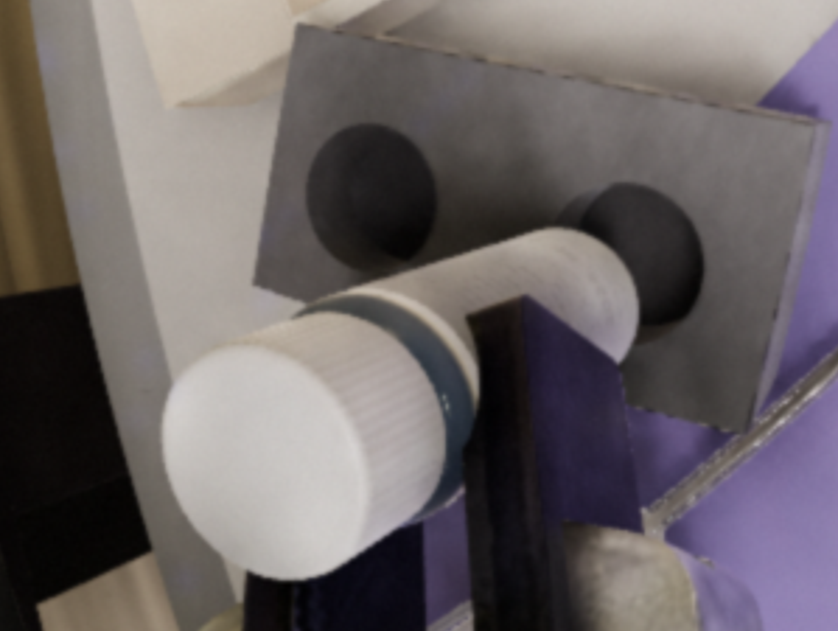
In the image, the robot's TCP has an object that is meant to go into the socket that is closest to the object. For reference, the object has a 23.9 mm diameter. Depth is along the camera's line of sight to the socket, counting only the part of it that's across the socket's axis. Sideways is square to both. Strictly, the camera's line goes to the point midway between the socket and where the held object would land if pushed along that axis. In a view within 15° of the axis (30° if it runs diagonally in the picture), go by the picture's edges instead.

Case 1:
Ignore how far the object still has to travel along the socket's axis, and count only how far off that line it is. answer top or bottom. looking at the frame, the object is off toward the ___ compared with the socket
bottom

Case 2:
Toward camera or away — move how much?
8 mm toward the camera.

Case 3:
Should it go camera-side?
Yes.
